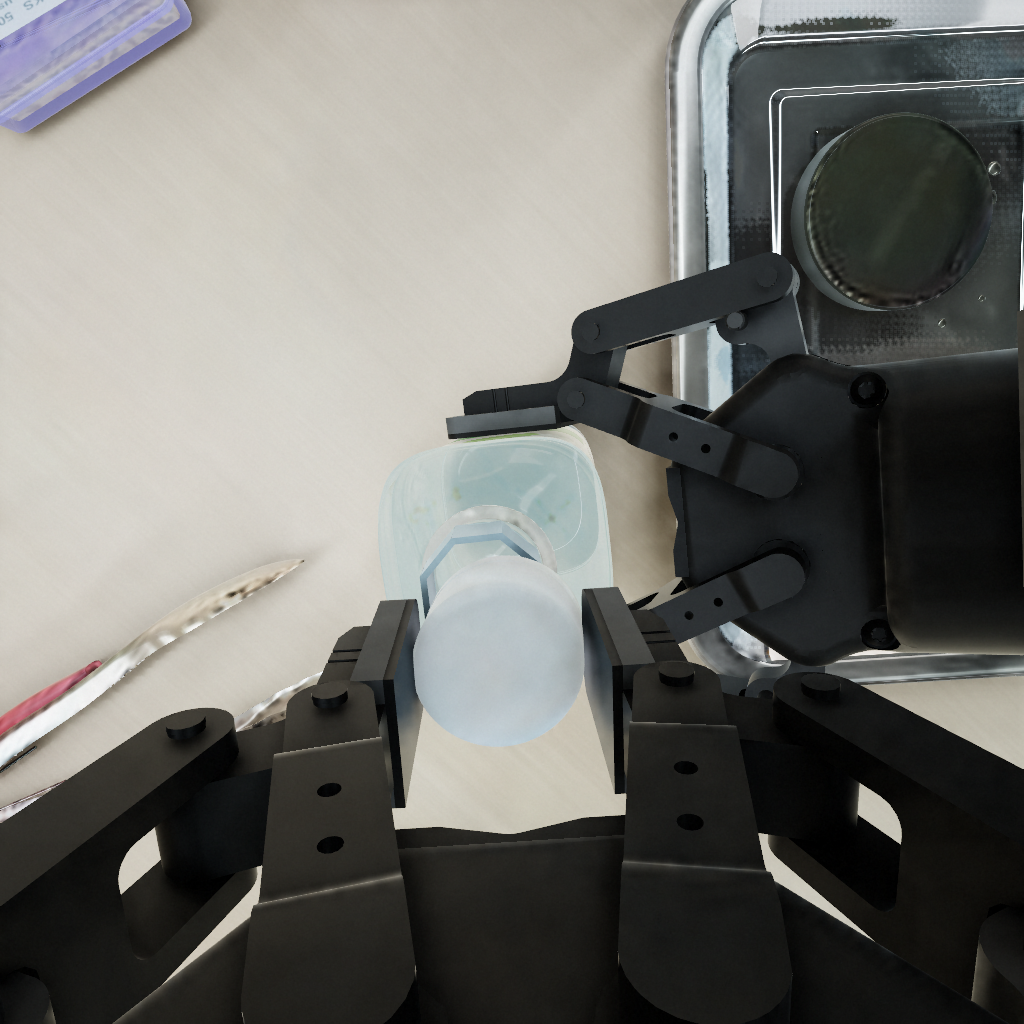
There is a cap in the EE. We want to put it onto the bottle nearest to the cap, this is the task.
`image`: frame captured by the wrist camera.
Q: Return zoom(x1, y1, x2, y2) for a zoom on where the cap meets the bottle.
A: zoom(310, 460, 640, 790)
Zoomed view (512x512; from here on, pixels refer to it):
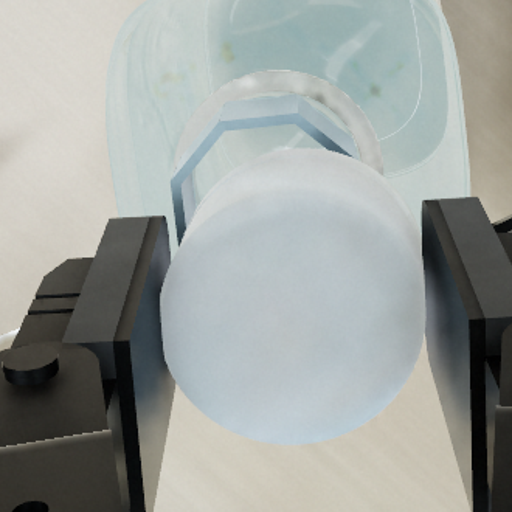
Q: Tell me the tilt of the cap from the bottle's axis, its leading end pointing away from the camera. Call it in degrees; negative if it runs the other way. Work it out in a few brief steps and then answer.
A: If it were straight, the cap would be seen about 17° from end-on
It's seen about 19° from end-on
Its rear end leans 19 - 17 = 2° farther from the camera, so its leading end points closer to the camera
Answer: -2
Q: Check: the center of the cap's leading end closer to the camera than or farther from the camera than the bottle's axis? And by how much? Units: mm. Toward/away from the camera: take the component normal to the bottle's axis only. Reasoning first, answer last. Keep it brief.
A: Leading end at (302, 265), bottle at (269, 209)
Gap along the axis ≈ 5.5 mm
Pushed straight on, it lands at (302, 253)
Its miss has a component of 43.9 px farther from the camera
Scale that way ≈ 7.16 px/mm
Offset = 43.9 / 7.16 = 6.1 mm
Answer: Farther, 6.1 mm
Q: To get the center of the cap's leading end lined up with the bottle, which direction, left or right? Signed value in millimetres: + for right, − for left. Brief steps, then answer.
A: Leading end at (302, 265), bottle at (269, 209)
Gap along the axis ≈ 5.5 mm
Pushed straight on, it lands at (302, 253)
Its miss has a component of 33.1 px right
Scale that way ≈ 7.36 px/mm
Offset = 33.1 / 7.36 = 4.5 mm
Answer: -4.5
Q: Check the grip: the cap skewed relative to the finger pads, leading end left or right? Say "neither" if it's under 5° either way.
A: neither
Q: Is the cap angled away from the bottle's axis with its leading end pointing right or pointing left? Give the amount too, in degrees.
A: Left, 1°
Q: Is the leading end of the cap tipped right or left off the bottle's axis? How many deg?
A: Left, 1°
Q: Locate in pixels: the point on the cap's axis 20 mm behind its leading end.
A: (306, 322)
